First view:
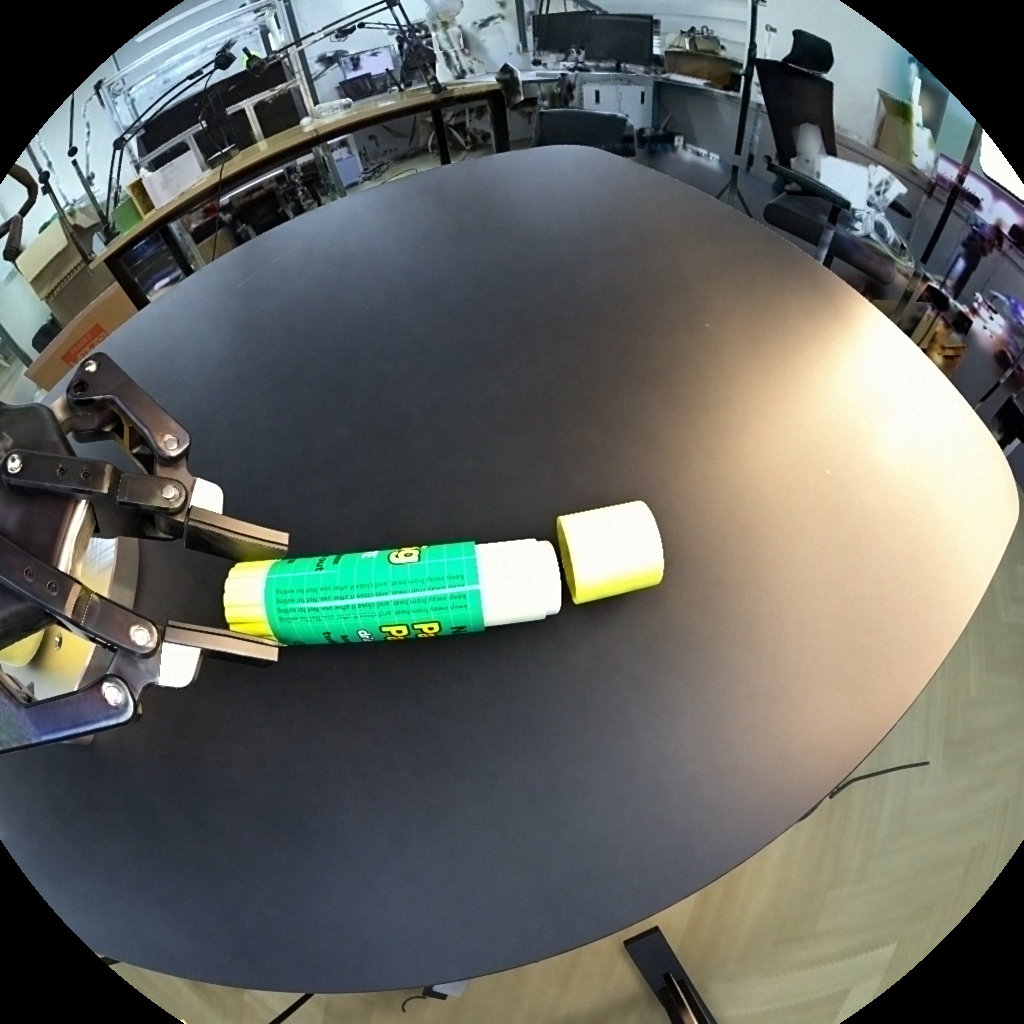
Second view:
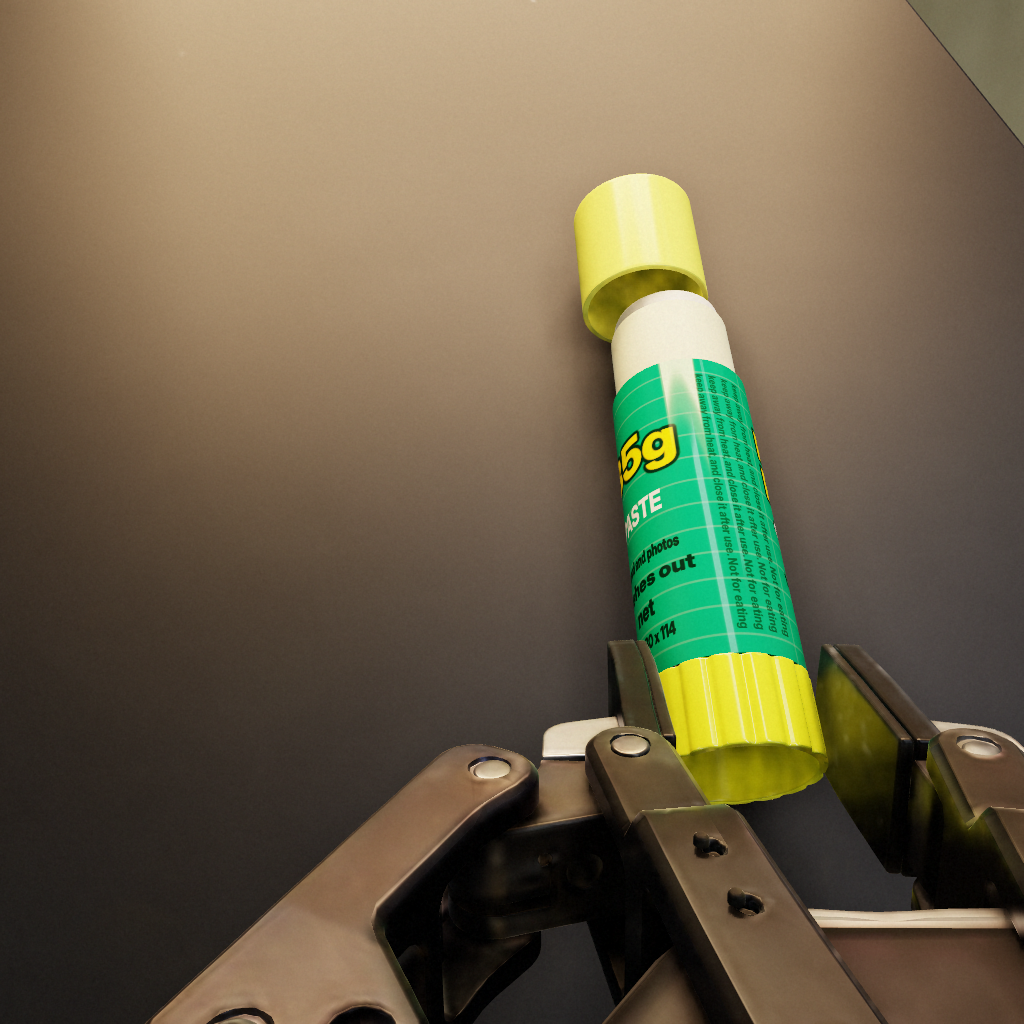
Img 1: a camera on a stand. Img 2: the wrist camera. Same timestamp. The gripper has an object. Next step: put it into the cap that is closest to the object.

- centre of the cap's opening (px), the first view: (566, 560)
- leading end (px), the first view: (552, 577)
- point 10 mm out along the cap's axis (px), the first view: (537, 566)
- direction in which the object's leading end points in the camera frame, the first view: [0.99, -0.10, 0.12]
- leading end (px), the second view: (666, 328)
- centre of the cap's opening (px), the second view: (645, 308)
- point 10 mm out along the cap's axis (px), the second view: (650, 341)
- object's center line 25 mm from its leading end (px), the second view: (678, 406)
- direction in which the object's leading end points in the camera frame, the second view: [-0.02, -0.81, 0.58]
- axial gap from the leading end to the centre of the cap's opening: 5.8 mm
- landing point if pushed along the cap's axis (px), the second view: (662, 309)
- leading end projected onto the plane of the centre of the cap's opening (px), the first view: (569, 573)
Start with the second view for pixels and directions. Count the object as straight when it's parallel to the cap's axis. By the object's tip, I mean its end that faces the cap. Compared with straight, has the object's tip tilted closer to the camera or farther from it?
Farther from the camera.
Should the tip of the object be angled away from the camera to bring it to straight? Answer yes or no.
no
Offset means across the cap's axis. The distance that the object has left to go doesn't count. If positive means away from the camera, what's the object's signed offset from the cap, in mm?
+1.7 mm
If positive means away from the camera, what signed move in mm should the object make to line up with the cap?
-1.7 mm
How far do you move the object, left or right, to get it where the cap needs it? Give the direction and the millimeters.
4.1 mm left
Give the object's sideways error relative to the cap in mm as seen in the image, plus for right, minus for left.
+4.1 mm
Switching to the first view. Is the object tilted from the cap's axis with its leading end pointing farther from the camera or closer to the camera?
farther
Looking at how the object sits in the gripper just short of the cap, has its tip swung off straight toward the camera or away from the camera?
Its tip has swung 7° away from the camera.
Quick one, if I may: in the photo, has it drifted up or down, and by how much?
Down, 4.4 mm
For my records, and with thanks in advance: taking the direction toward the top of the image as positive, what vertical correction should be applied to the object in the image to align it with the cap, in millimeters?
+4.4 mm
